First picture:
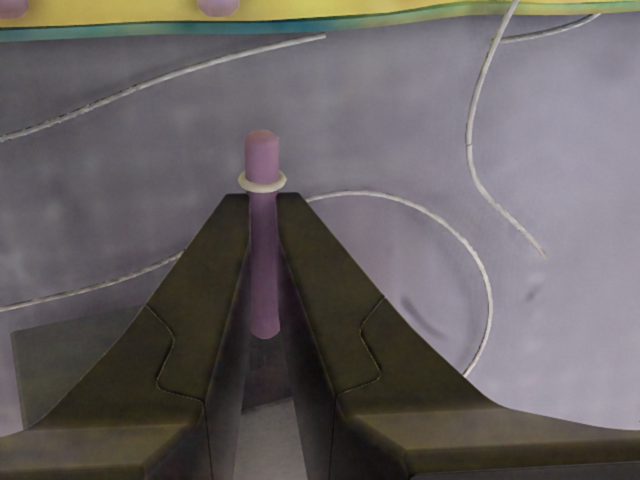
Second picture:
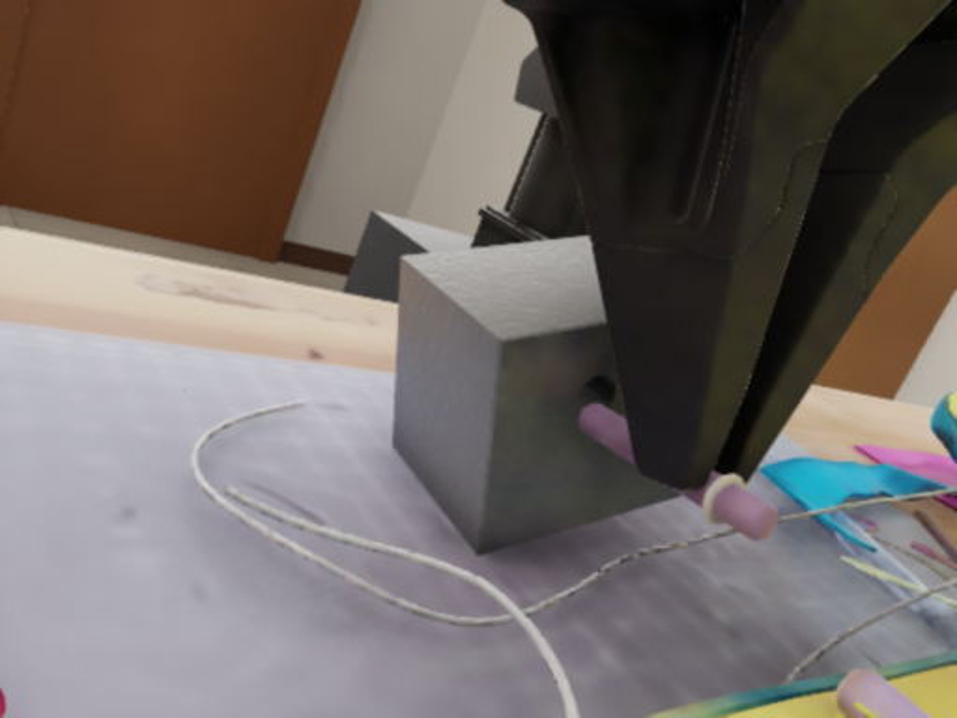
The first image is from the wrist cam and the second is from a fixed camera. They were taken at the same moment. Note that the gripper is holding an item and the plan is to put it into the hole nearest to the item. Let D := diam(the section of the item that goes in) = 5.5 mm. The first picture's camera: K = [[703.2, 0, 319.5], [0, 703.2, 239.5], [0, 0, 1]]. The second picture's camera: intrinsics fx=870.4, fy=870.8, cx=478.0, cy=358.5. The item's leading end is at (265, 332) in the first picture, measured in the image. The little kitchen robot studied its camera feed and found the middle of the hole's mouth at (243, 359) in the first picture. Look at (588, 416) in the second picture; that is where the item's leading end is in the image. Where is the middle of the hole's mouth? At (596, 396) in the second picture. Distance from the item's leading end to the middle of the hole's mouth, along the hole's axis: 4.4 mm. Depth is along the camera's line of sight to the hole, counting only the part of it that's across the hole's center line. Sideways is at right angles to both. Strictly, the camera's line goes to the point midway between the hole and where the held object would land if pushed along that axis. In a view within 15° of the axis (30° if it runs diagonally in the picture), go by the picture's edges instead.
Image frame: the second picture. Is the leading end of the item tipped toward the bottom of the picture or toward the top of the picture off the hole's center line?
down
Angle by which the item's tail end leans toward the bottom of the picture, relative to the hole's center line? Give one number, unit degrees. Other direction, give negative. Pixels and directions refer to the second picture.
-6
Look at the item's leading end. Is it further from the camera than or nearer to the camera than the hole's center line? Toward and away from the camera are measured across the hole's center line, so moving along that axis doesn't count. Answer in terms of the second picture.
nearer
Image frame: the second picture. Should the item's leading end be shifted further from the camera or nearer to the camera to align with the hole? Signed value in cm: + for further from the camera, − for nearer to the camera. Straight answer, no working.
0.31
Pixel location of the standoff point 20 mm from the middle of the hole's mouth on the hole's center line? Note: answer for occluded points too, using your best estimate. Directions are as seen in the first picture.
(239, 263)
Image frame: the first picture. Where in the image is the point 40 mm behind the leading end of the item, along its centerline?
(261, 134)
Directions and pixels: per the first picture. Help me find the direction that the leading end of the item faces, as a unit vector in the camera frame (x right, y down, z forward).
[-0.02, 0.86, 0.51]
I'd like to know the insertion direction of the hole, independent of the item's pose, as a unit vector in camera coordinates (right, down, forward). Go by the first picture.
[0.00, 0.91, 0.41]
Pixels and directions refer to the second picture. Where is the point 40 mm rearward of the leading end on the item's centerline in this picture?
(767, 525)
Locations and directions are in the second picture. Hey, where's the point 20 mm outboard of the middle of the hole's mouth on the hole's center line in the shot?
(668, 453)
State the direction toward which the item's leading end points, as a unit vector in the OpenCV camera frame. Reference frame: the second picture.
[-0.51, -0.32, 0.80]
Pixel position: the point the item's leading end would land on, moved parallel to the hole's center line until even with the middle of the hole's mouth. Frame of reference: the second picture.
(574, 404)
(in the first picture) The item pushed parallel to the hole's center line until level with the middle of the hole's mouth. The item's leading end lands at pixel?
(265, 351)
